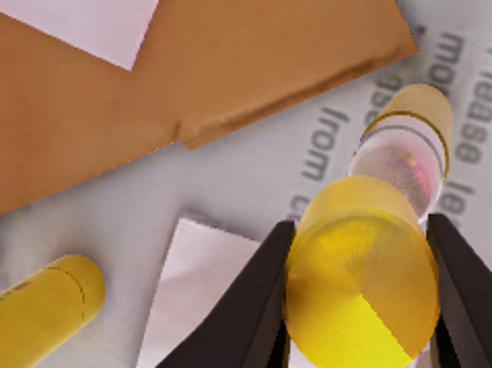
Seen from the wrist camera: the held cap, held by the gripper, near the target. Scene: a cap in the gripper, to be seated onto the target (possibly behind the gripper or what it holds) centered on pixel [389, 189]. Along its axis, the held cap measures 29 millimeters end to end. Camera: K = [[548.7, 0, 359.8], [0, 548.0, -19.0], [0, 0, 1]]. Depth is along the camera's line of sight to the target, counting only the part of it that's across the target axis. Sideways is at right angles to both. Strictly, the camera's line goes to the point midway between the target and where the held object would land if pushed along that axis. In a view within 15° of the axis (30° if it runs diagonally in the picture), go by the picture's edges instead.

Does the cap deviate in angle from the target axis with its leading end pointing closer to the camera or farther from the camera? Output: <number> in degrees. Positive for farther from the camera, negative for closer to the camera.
9
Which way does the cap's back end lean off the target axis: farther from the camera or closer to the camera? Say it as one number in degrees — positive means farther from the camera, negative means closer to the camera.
-9
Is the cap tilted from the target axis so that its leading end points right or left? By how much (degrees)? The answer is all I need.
left, 8 degrees
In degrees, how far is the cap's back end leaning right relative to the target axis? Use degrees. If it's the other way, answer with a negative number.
8
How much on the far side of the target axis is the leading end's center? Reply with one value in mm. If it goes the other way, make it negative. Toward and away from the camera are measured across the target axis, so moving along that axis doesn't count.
10.7
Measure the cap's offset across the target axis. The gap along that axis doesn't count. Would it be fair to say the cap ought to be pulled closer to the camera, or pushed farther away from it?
pulled
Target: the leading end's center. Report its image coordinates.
(359, 239)
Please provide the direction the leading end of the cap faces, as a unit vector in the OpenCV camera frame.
[-0.01, 0.16, 0.99]
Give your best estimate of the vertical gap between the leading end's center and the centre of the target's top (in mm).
5.1 mm
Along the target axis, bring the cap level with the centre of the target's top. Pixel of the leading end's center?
(363, 230)
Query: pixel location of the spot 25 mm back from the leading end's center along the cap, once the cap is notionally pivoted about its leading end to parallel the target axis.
(331, 297)
